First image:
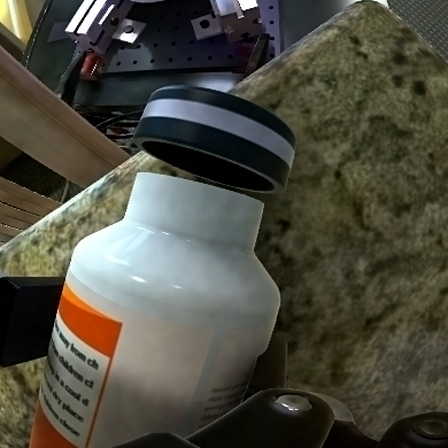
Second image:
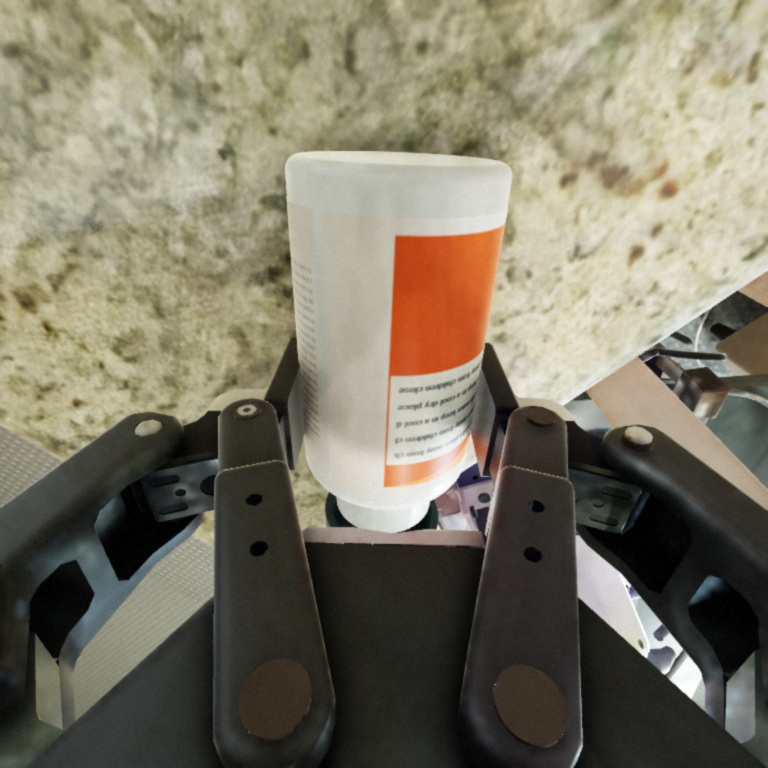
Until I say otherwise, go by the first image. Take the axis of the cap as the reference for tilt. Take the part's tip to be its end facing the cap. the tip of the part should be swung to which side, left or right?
right

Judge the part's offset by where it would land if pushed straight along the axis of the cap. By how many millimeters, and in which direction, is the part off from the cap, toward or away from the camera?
1.1 mm toward the camera

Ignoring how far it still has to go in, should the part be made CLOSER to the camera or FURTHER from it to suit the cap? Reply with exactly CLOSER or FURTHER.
FURTHER

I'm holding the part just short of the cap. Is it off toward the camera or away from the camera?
It's off toward the camera.
